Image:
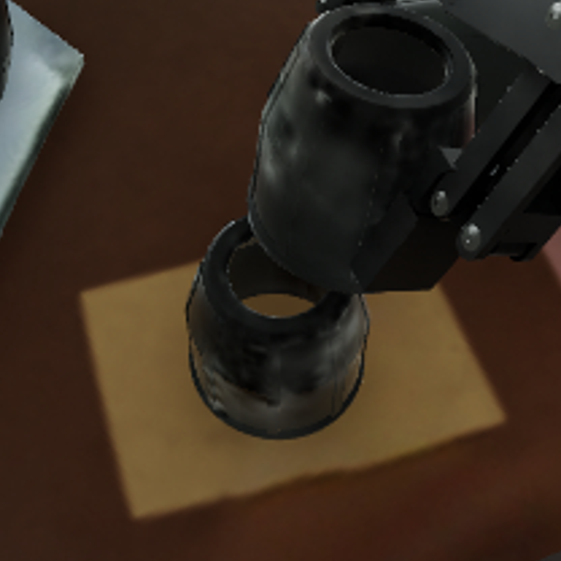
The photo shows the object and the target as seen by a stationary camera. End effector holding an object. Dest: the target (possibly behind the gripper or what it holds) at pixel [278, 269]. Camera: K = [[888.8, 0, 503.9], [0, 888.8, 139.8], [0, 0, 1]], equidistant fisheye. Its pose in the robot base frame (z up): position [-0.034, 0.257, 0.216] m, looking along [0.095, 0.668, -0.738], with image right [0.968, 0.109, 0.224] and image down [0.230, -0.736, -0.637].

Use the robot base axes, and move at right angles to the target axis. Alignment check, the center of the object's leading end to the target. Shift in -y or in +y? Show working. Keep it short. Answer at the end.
Move right ≈ -14.5 mm, along [0.99, 0.16, 0.00]
Move away from the camera ≈ -13.2 mm, along [-0.16, 0.99, 0.00]
y: -14.5 × 0.16 + -13.2 × 0.99 = -15.4 mm
Final answer: -y
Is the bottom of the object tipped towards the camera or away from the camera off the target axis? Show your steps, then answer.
If it were straight, the object would be seen about 36° from end-on
It's seen about 43° from end-on
Its tail end leans 43 - 36 = 7° away from the camera, so its bottom points towards the camera
Final answer: Towards
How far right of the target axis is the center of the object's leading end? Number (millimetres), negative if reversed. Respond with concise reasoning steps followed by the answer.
Bottom at [349, 211], target at [278, 269]
Gap along the axis ≈ 6.3 mm
Pushed straight on, it lands at [347, 227]
Its miss has a component of 63.9 px right
Scale that way ≈ 4.4 px/mm
Offset = 63.9 / 4.4 = 14.5 mm
Final answer: 14.5
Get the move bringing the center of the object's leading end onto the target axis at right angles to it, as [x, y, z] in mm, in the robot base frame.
[-12.3, -15.3, 0.0]
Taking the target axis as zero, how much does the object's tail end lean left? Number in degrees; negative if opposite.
-4
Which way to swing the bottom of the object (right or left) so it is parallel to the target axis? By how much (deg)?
Right, 4 degrees
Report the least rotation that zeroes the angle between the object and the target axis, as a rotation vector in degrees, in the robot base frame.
[7, -3, 0]
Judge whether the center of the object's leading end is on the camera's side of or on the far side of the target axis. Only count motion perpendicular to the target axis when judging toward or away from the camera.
Far side
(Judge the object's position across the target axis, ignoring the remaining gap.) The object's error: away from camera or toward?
Away from the camera.
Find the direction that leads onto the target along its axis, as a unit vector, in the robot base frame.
[0.00, 0.00, -1.00]
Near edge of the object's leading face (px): [345, 294]
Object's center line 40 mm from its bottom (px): [384, 76]
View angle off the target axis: 31 degrees
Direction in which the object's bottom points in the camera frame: [-0.29, 0.71, 0.64]
